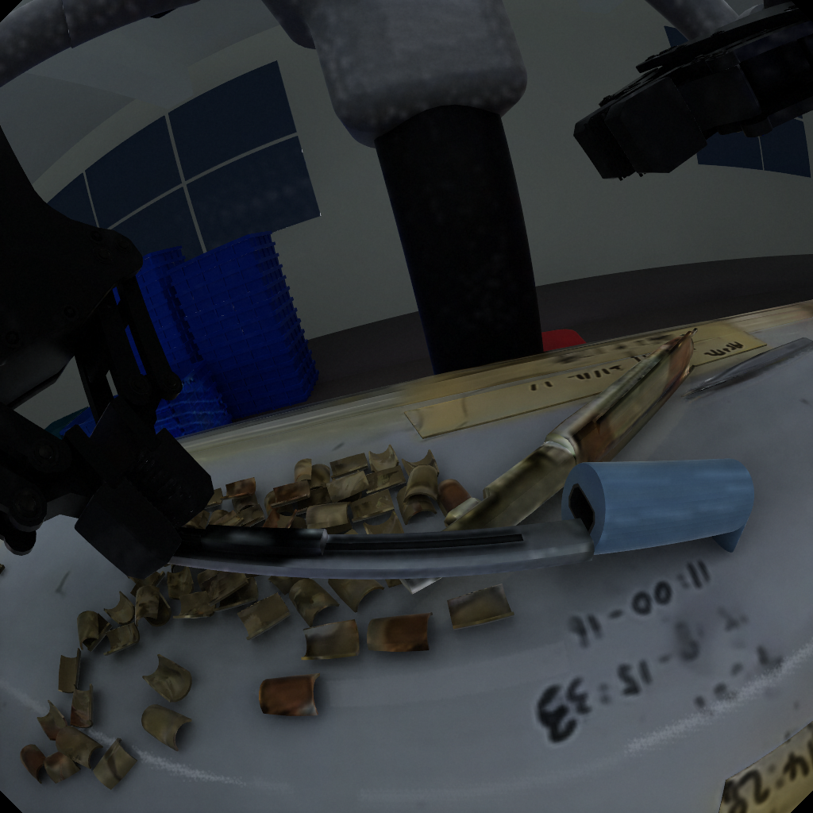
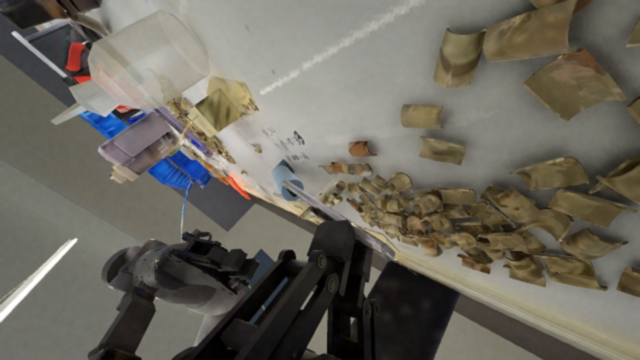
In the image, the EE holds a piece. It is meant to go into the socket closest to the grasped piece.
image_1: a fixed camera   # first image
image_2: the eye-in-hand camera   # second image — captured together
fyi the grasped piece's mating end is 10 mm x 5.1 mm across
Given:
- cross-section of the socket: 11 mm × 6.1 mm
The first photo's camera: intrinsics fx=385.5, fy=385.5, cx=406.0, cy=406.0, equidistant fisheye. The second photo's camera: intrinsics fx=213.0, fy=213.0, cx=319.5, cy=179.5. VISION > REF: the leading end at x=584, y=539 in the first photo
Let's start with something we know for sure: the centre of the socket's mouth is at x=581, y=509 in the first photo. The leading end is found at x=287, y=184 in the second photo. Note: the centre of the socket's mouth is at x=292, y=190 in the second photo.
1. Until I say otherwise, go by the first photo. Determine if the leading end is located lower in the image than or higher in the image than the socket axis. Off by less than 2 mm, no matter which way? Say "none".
Lower
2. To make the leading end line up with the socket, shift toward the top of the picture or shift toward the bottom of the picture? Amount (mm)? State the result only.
Up, 6.3 mm
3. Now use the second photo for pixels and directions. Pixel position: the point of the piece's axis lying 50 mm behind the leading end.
x=317, y=204
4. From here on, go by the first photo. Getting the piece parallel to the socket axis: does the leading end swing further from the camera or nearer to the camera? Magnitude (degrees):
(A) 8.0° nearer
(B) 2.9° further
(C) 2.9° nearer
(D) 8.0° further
D
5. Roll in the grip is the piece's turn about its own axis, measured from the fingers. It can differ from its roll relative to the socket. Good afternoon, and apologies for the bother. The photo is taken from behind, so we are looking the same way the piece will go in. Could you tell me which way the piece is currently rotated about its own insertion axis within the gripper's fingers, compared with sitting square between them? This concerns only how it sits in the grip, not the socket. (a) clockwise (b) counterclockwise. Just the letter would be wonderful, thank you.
b
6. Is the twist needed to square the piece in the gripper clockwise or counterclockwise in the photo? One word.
clockwise
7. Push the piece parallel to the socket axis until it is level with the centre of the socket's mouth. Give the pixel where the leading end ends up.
x=596, y=538
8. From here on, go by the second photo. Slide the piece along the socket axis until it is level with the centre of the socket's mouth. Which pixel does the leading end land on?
x=286, y=183
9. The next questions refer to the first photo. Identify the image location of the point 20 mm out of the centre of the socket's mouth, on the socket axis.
x=493, y=512
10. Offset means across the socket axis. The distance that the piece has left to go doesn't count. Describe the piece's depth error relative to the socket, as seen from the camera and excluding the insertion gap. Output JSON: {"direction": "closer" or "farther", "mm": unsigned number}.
{"direction": "closer", "mm": 6.1}
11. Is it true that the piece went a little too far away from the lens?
No
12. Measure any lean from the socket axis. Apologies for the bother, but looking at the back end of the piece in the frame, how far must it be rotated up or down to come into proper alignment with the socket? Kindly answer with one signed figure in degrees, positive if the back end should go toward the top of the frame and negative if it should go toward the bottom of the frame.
+3.7°
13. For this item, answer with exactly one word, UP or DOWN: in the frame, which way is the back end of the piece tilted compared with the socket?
DOWN
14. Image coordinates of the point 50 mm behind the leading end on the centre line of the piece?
x=329, y=556
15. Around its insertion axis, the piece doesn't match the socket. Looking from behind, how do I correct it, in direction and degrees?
Clockwise by 7.5°
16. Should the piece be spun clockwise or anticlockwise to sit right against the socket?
clockwise
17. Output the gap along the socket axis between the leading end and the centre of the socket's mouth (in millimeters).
2.7 mm
